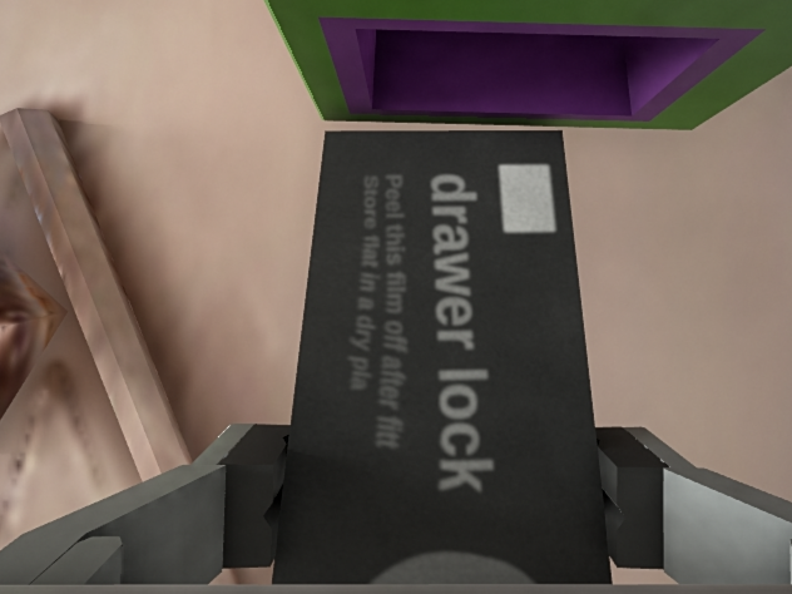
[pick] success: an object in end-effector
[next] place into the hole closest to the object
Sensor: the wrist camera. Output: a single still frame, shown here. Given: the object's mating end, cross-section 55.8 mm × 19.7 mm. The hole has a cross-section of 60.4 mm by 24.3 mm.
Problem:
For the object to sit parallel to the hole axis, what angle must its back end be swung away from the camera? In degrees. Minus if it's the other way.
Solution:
-2
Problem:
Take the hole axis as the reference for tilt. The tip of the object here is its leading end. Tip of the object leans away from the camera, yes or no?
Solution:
No
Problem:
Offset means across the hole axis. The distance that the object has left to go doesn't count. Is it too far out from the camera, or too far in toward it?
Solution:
Too far out from the camera, 18.2 mm.
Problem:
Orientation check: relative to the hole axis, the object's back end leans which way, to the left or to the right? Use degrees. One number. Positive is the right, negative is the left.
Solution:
0
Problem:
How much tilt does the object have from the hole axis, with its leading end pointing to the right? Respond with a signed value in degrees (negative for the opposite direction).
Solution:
0
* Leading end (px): (440, 145)
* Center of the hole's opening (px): (517, 79)
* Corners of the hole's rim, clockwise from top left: (355, 28), (720, 38), (631, 116), (371, 109)
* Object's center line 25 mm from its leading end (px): (441, 243)
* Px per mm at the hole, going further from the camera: 3.2
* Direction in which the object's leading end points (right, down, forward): [0.01, -0.98, 0.18]
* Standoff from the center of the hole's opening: 4.5 mm
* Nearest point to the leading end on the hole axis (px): (518, 100)
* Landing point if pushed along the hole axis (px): (441, 129)
